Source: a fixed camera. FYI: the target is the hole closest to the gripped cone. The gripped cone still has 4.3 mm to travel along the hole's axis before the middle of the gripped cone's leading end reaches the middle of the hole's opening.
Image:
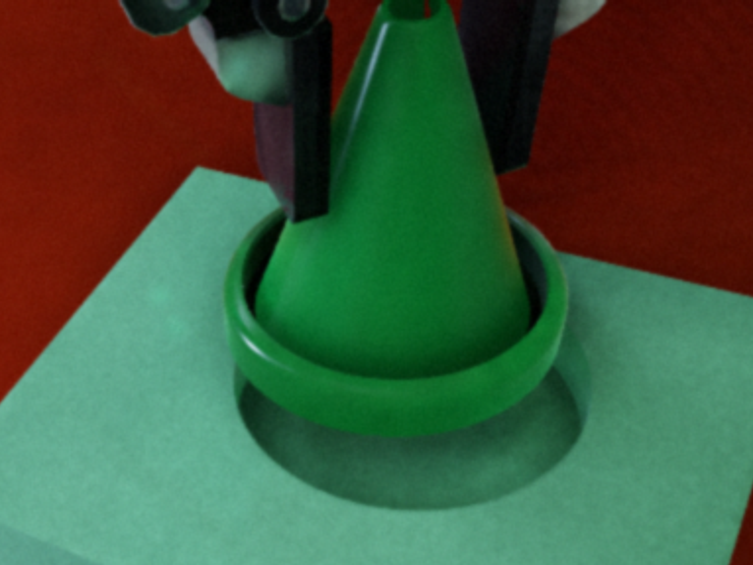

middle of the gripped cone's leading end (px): [388, 316]
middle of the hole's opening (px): [407, 373]
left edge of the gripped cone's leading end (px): [226, 307]
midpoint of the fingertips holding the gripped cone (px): [391, 169]
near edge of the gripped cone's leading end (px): [378, 437]
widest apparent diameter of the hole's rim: 359 px
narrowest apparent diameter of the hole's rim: 250 px
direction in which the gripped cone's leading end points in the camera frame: [0.10, 0.64, 0.76]
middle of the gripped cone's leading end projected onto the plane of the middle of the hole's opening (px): [387, 330]
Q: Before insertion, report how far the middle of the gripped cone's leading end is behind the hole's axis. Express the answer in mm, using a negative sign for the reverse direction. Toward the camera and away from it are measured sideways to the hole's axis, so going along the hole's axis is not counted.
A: 12.5
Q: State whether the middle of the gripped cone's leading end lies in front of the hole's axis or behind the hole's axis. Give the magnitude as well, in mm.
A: 12.5 mm behind
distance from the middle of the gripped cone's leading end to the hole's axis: 13.4 mm
